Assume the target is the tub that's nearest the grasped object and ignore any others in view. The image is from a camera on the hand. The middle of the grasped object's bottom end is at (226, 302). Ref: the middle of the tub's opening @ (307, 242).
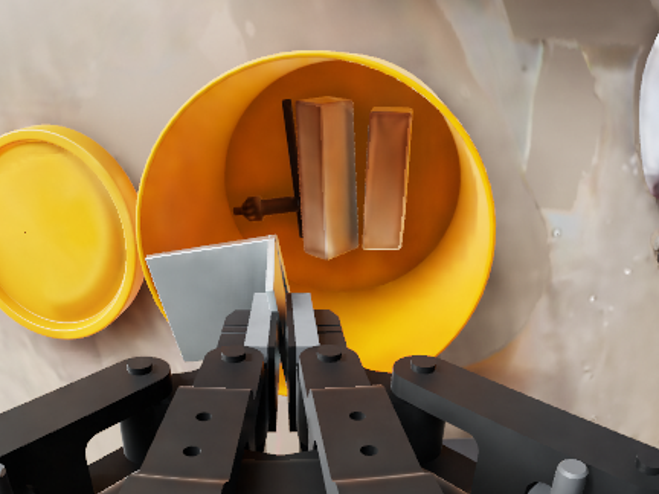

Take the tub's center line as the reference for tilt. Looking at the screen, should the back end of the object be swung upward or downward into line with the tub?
upward
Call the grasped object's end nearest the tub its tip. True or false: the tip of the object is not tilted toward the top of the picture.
False
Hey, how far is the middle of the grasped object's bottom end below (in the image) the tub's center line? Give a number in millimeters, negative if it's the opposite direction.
18.7
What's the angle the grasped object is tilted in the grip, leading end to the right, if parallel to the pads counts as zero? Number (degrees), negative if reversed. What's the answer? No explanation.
1
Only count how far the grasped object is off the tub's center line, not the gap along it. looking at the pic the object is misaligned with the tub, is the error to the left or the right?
to the left
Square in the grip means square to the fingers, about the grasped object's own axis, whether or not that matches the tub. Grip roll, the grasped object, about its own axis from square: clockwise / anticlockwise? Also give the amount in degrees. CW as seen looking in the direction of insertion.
12° anticlockwise
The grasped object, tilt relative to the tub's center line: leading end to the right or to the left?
Left
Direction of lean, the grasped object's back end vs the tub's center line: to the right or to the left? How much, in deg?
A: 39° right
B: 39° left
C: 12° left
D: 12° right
D
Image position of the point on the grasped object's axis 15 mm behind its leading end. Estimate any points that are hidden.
(221, 326)
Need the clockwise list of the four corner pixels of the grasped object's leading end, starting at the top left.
(147, 255), (276, 230), (302, 345), (183, 363)
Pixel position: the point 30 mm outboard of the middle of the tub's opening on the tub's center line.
(285, 280)
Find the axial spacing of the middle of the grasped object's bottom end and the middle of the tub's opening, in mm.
7.8
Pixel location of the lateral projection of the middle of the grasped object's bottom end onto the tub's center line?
(302, 251)
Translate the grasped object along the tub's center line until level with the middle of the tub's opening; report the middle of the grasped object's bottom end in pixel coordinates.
(234, 292)
